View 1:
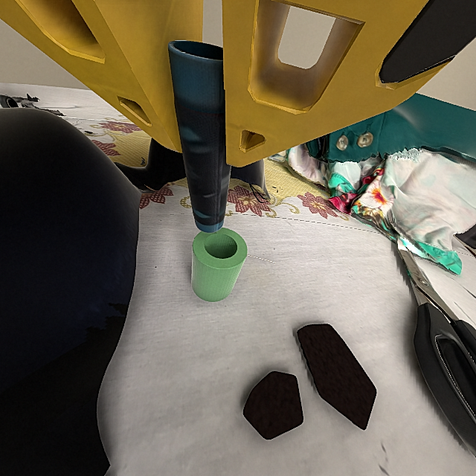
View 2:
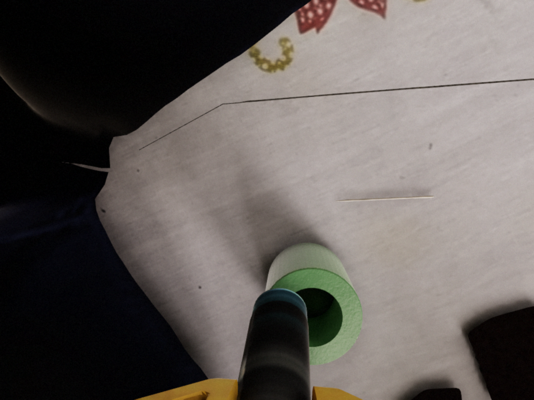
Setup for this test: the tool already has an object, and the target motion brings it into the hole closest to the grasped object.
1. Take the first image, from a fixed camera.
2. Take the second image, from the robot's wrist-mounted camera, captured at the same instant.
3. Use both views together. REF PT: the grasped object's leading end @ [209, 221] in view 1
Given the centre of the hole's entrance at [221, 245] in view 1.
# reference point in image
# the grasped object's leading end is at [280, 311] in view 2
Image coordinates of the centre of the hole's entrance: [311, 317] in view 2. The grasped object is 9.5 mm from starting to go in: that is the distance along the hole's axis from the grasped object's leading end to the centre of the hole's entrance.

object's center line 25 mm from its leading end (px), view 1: [208, 181]
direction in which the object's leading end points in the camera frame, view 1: [-0.14, 0.52, 0.84]
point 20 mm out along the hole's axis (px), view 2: [315, 345]
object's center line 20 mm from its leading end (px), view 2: [276, 359]
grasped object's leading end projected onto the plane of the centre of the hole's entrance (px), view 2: [280, 300]
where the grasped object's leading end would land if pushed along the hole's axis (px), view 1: [208, 234]
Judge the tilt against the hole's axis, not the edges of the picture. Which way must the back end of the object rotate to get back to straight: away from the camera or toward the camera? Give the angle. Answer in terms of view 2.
Toward the camera, 14°
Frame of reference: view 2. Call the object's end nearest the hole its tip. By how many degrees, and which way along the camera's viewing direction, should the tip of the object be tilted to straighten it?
14° away from the camera
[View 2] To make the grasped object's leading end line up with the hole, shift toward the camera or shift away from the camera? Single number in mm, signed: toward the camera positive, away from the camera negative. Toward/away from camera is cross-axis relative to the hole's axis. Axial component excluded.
-5.6
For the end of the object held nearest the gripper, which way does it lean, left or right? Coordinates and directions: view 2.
left
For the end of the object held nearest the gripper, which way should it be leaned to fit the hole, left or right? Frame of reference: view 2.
right
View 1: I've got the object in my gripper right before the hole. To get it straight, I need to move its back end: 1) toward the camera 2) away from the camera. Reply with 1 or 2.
2
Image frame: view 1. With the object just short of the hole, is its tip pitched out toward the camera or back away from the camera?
Back away from the camera
